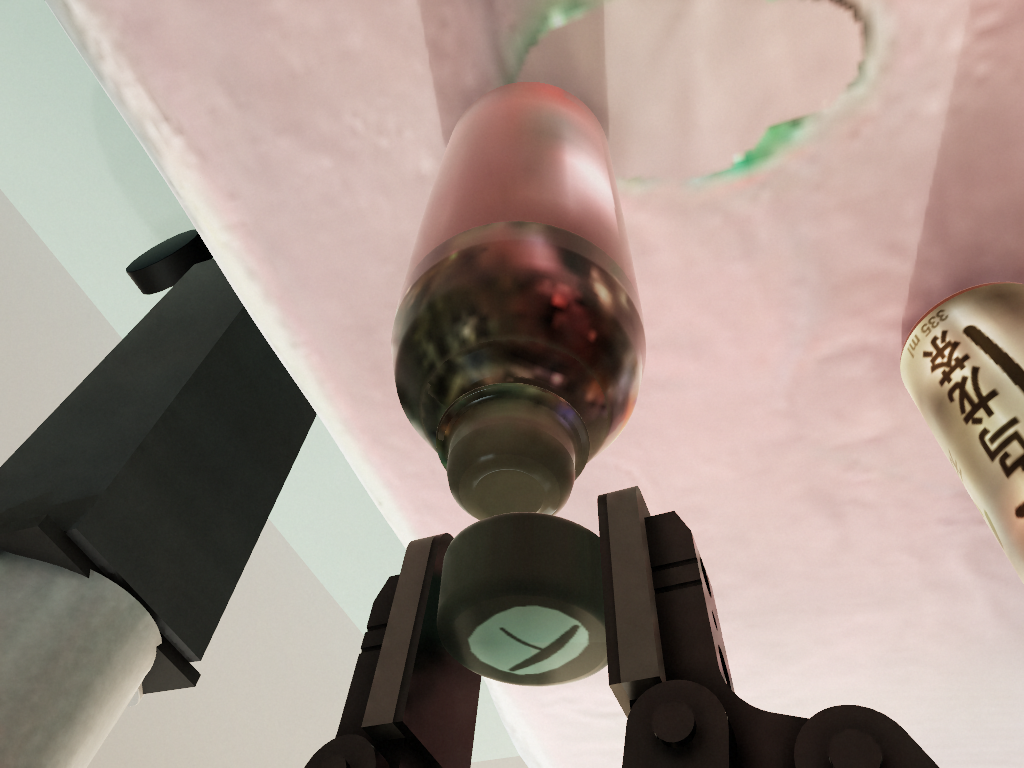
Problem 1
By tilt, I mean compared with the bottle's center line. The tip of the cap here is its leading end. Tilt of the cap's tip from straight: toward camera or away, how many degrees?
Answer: Toward, 1.5°

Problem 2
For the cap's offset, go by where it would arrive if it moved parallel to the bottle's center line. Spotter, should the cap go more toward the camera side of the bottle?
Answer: No

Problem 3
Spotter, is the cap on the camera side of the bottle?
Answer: Yes

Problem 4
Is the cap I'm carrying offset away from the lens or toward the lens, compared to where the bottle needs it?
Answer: It's offset toward the lens.

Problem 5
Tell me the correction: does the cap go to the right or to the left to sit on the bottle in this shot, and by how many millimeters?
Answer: To the left, 5 millimeters
